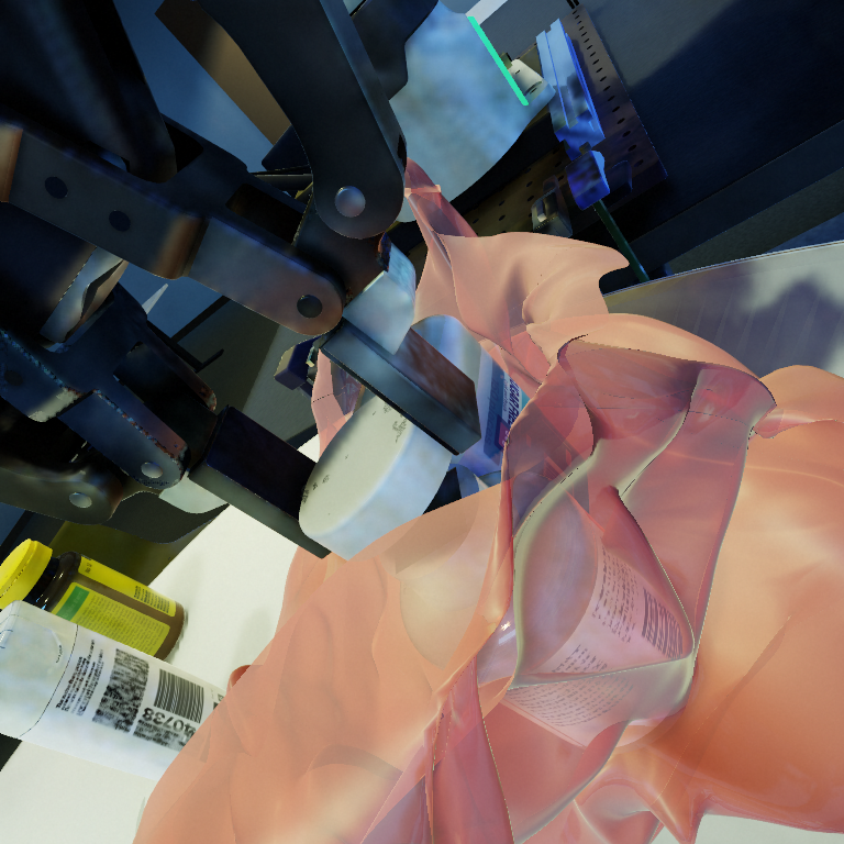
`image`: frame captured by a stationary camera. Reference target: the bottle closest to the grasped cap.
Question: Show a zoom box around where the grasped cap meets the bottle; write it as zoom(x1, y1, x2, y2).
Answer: zoom(270, 380, 510, 620)
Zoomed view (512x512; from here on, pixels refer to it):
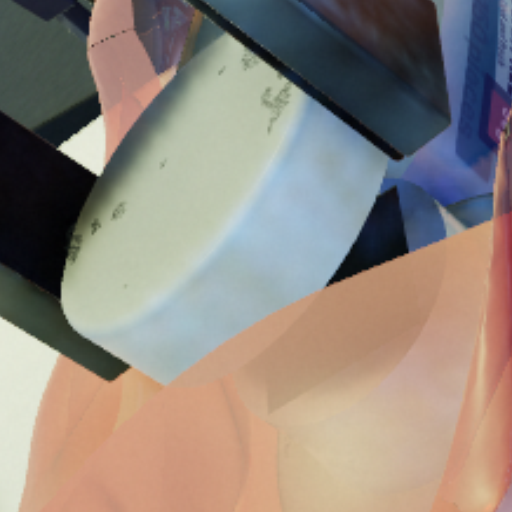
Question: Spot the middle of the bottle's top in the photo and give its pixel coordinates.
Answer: [334, 295]
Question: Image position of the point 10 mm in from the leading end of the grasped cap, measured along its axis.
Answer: [188, 168]
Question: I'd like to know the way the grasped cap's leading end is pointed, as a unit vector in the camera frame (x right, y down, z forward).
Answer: [0.71, 0.57, 0.41]
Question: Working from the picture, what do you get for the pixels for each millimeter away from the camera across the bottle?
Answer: 5.4
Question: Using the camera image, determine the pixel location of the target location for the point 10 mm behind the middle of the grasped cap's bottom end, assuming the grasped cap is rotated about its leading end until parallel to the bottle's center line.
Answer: [194, 169]
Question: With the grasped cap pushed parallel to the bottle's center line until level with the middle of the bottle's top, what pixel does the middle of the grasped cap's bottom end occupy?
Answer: [340, 282]
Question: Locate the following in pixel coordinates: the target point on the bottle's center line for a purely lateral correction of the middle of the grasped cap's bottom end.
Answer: [252, 232]
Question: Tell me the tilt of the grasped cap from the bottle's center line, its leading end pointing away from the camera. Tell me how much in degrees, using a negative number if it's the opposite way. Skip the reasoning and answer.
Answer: -7
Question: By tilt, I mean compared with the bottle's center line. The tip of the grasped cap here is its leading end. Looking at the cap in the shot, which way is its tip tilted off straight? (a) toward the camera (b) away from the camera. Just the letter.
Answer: a
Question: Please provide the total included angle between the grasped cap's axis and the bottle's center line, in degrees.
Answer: 7 deg
